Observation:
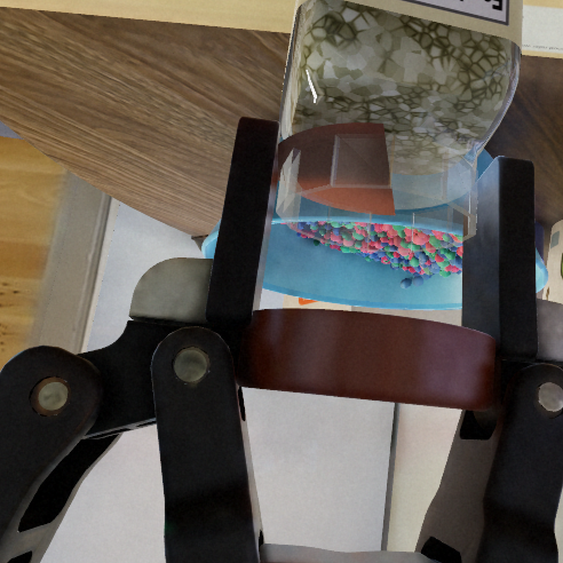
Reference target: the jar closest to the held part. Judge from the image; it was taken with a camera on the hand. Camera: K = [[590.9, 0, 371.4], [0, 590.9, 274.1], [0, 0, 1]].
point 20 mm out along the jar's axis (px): x=368, y=325
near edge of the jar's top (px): x=380, y=184
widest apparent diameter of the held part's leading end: 254 px
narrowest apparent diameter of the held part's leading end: 30 px
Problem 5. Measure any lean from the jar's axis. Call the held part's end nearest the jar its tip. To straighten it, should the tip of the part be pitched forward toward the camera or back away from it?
The tip should be pitched back away from the camera.
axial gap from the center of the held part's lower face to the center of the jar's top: 21.3 mm
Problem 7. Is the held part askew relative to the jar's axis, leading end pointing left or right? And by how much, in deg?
1 deg right
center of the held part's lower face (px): x=368, y=329
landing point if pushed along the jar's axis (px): x=378, y=217
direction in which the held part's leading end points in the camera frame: [0.09, -0.97, 0.21]
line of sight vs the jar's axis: 71 deg
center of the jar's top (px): x=377, y=223
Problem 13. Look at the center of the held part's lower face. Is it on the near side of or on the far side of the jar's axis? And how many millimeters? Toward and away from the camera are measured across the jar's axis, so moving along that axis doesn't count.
3.4 mm to the near side
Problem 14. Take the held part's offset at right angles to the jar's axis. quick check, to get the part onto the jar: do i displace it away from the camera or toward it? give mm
away from the camera, 3.4 mm
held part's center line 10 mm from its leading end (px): x=363, y=386
